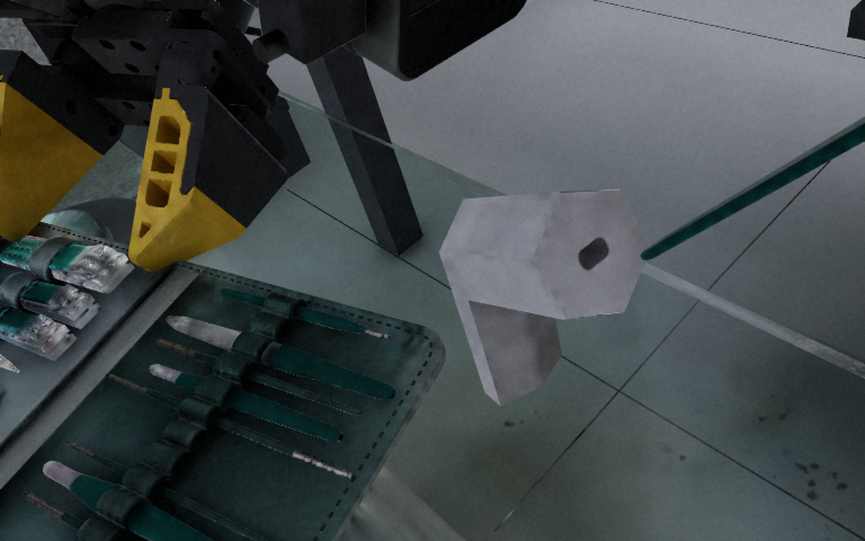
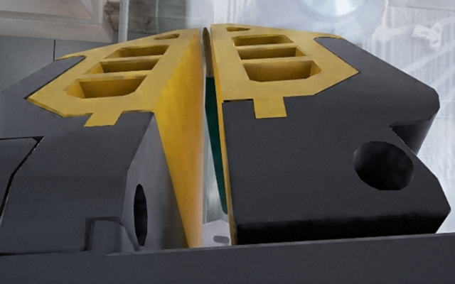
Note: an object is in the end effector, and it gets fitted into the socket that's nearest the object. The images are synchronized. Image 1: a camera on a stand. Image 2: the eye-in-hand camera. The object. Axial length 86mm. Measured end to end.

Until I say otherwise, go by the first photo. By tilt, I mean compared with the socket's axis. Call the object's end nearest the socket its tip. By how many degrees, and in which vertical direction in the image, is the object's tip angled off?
24° down

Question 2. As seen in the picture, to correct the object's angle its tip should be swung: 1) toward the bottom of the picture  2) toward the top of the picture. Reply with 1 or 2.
2
